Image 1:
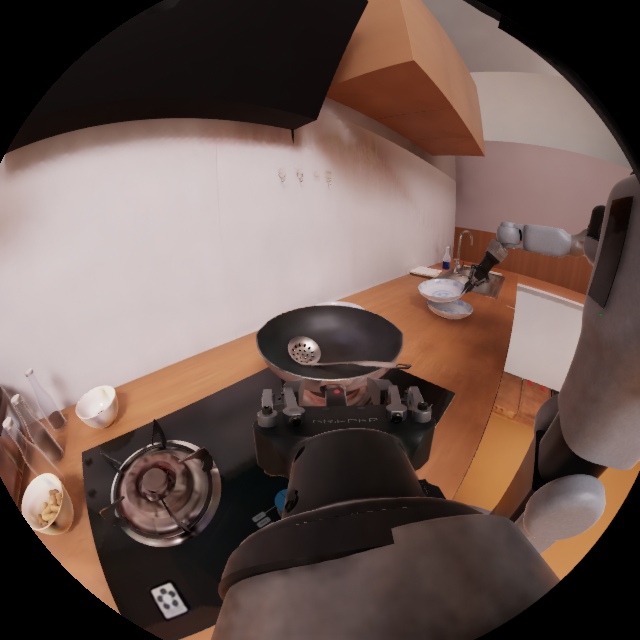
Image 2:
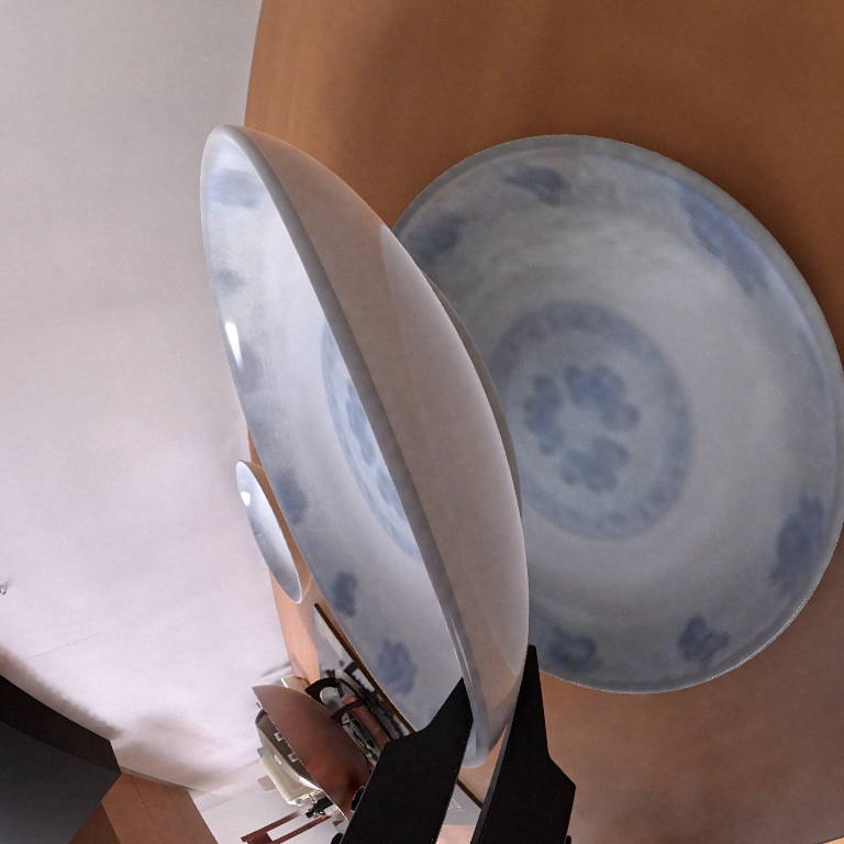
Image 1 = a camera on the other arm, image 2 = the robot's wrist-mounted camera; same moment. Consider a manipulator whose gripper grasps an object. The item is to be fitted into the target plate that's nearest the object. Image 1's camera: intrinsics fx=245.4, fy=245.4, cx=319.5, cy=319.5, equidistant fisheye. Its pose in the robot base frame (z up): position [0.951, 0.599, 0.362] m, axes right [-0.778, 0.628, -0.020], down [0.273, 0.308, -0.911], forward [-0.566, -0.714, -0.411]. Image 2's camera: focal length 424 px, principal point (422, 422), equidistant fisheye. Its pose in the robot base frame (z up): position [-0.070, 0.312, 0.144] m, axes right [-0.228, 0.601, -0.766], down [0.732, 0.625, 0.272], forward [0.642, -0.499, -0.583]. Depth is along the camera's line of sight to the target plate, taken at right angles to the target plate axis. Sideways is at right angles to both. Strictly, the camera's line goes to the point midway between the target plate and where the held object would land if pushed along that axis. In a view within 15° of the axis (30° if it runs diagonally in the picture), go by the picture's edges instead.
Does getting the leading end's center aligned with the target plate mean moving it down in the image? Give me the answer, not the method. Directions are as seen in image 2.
Yes
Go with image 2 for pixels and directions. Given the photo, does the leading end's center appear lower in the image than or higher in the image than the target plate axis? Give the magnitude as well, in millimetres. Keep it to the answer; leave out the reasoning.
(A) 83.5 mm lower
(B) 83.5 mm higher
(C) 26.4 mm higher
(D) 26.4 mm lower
C
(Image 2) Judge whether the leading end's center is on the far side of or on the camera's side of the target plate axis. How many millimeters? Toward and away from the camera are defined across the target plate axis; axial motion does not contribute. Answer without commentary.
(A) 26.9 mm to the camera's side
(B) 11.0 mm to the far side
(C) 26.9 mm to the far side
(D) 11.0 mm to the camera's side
C
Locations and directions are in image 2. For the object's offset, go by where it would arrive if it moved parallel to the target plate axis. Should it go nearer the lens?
Yes
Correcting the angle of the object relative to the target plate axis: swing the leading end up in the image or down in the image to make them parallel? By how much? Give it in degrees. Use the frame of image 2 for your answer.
1° down
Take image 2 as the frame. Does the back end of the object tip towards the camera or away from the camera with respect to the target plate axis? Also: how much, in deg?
10° away
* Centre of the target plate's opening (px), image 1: (449, 304)
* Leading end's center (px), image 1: (442, 296)
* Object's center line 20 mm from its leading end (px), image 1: (442, 292)
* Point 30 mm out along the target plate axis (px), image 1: (451, 297)
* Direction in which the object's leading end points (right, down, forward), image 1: [0.20, 0.87, 0.44]
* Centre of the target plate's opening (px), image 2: (520, 458)
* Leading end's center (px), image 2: (393, 427)
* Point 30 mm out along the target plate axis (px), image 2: (456, 492)
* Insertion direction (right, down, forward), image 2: [0.77, -0.27, 0.58]
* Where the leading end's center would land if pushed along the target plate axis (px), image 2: (445, 410)
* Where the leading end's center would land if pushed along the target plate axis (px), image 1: (441, 302)
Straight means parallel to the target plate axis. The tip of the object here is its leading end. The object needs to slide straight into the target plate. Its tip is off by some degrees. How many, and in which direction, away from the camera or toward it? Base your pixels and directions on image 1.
7 degrees, away from the camera.
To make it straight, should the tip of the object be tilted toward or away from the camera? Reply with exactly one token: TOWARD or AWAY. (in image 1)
TOWARD
